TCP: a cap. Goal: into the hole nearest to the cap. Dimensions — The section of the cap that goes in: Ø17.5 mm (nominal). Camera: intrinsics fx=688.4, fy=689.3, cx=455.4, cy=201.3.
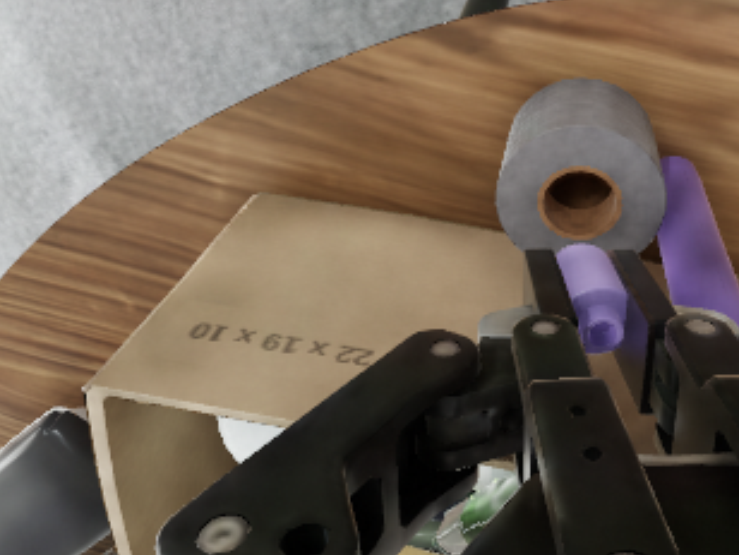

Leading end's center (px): (579, 270)
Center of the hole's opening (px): (579, 203)
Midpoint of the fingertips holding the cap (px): (576, 287)
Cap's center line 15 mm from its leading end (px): (591, 306)
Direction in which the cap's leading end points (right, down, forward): [-0.02, -0.44, 0.90]
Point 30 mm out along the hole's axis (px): (578, 261)
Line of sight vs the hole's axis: 29°
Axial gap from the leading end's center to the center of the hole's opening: 34.2 mm
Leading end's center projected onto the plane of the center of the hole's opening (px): (580, 203)
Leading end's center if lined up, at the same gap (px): (578, 270)
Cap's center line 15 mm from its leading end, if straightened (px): (578, 307)
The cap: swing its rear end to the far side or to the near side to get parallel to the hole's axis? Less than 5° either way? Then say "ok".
ok
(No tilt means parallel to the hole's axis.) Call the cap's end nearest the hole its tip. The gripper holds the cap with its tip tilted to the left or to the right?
The tip is tilted to the left.
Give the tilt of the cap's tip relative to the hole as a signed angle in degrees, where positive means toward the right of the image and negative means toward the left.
-10°
